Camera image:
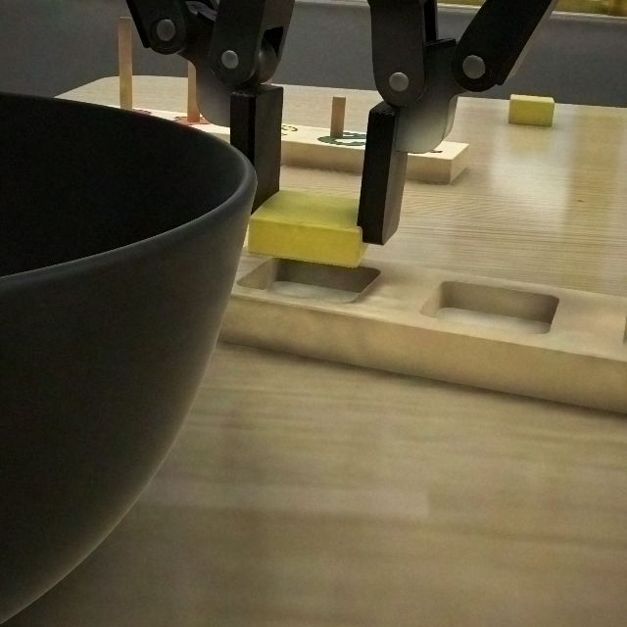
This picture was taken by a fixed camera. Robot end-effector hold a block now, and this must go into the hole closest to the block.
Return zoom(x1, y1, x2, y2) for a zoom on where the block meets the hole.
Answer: zoom(230, 170, 470, 410)
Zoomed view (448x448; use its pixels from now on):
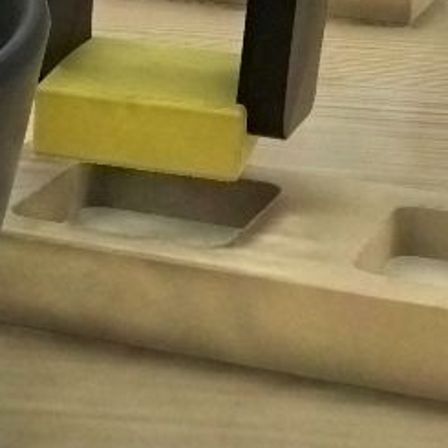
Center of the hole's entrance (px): [150, 198]
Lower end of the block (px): [154, 139]
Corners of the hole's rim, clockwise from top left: [1, 213], [89, 154], [288, 185], [221, 249]
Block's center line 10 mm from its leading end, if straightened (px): [158, 74]
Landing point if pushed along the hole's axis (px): [150, 199]
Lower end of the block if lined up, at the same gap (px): [154, 138]
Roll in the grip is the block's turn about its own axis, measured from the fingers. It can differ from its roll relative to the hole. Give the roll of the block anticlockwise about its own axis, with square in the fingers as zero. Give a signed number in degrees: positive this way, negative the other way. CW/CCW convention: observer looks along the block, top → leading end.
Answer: 7.1
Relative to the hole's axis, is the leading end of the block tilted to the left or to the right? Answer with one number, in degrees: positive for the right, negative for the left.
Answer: -0.7
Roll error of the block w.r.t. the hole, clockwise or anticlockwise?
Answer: Anticlockwise
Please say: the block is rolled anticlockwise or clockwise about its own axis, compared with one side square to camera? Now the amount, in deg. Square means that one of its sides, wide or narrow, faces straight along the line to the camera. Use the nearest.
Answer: 10.3° clockwise
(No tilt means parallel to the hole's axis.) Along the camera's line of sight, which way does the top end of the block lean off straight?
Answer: Toward the camera
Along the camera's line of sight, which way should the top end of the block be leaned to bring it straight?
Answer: Away from the camera
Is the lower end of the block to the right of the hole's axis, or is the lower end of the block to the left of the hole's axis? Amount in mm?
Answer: 0.0 mm
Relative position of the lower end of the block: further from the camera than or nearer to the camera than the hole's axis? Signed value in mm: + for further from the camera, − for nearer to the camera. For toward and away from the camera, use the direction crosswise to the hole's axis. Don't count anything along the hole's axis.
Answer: -0.3
